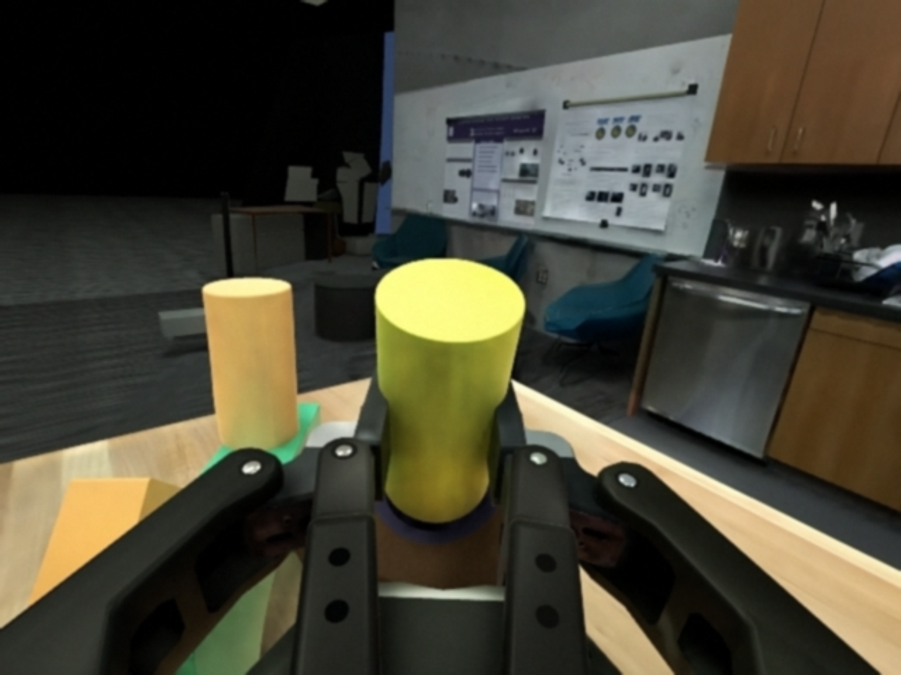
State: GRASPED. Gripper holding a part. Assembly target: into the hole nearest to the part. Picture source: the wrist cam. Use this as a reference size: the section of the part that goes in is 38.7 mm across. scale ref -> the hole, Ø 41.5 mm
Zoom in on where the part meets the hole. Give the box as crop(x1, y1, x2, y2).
crop(240, 110, 690, 560)
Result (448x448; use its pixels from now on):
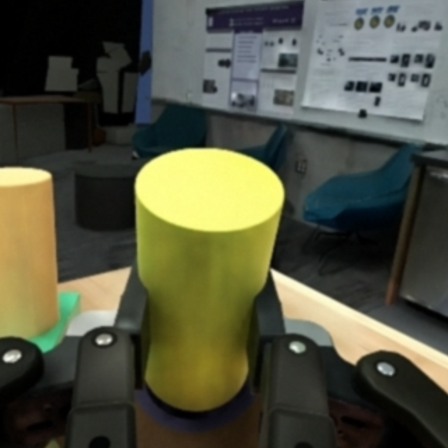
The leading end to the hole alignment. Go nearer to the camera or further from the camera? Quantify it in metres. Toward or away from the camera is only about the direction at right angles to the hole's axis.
Further, 0.0026 m
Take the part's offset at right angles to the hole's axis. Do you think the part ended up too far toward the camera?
Yes
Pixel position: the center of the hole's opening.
[197, 365]
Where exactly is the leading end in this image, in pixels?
[196, 361]
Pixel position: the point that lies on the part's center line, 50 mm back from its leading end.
[205, 258]
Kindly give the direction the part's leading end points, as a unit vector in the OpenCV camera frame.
[-0.07, 0.78, 0.62]
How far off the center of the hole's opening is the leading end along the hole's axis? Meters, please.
0.0067 m
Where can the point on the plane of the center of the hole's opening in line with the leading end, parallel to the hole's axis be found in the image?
[197, 371]
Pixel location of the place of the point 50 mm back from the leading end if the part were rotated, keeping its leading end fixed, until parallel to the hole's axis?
[180, 259]
